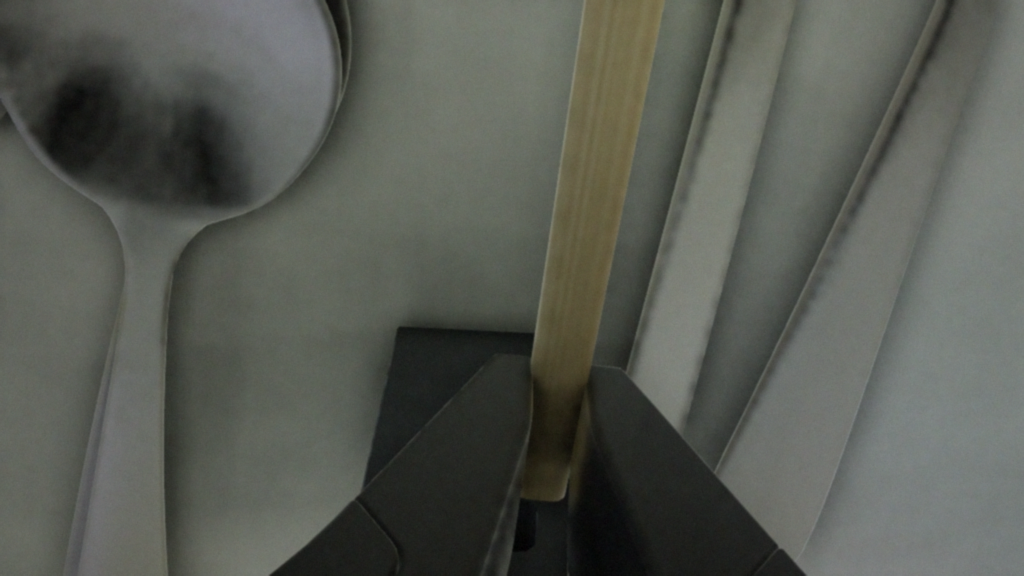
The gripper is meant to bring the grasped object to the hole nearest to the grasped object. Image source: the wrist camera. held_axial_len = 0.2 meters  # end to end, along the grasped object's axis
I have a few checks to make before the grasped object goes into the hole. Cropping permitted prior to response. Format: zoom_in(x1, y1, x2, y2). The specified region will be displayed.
zoom_in(360, 256, 680, 576)
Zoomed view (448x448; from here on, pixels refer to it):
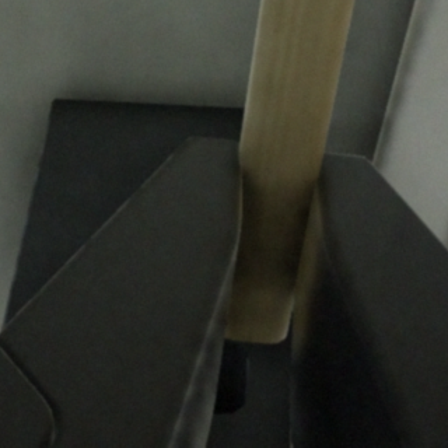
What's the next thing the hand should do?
Tilt the grasped object's back end 4.2 degrees left and 6.7 degrees to the far side, pivoting on its leading end. Move the grasped object 4.0 mm left. Then push it straight in.
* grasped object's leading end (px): (251, 317)
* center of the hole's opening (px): (200, 375)
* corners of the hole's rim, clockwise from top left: (156, 337), (250, 342), (246, 415), (148, 410)
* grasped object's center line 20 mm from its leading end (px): (281, 145)
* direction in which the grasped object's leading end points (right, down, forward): [-0.09, 0.73, 0.68]
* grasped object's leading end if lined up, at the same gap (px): (202, 313)
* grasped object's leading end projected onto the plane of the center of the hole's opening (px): (248, 379)
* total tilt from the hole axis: 7.9 degrees
